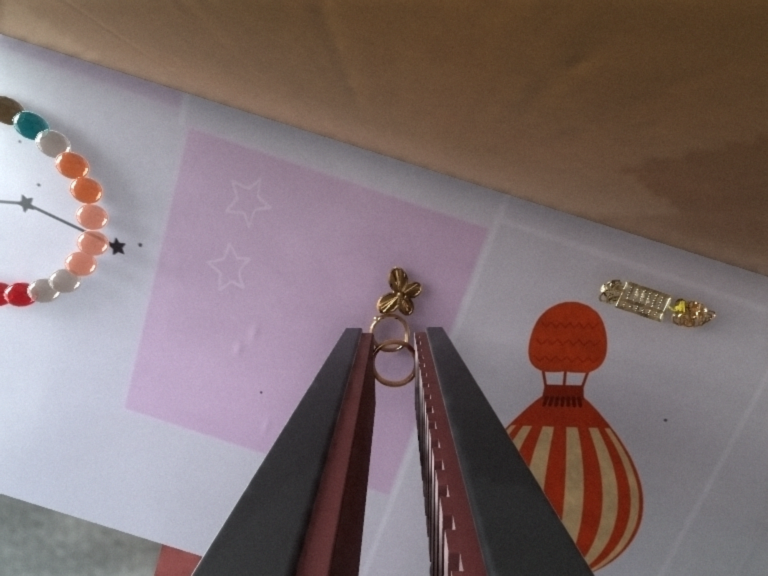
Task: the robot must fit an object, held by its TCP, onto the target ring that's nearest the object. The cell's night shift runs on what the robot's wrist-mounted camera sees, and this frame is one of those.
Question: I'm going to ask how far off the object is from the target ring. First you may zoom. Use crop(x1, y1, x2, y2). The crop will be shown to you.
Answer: crop(360, 290, 470, 400)
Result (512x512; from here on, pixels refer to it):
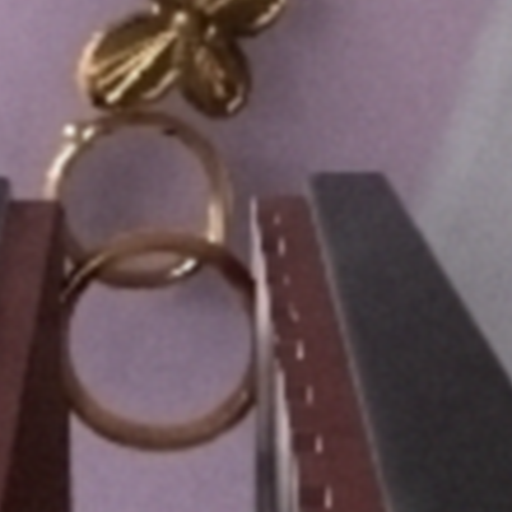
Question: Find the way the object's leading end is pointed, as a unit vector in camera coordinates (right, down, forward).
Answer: [0.03, -0.15, 0.99]
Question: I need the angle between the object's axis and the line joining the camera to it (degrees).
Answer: 20
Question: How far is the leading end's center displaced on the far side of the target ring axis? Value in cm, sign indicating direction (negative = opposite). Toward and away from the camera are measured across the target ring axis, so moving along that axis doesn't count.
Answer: 0.19
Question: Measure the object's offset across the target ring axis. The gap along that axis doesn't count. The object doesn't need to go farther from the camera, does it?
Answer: No, it doesn't.
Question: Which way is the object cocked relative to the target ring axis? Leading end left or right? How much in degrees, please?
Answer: 0°
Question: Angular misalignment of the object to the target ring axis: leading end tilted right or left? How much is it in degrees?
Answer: 0°
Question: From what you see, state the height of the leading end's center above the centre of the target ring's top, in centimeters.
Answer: 1.90
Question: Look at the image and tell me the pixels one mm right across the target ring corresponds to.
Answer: 14.9
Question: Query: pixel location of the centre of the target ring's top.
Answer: x=132, y=202
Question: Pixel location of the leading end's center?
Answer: x=166, y=330
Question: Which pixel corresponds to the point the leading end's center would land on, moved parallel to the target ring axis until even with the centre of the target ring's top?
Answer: x=167, y=231
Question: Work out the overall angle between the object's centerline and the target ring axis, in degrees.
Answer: 0
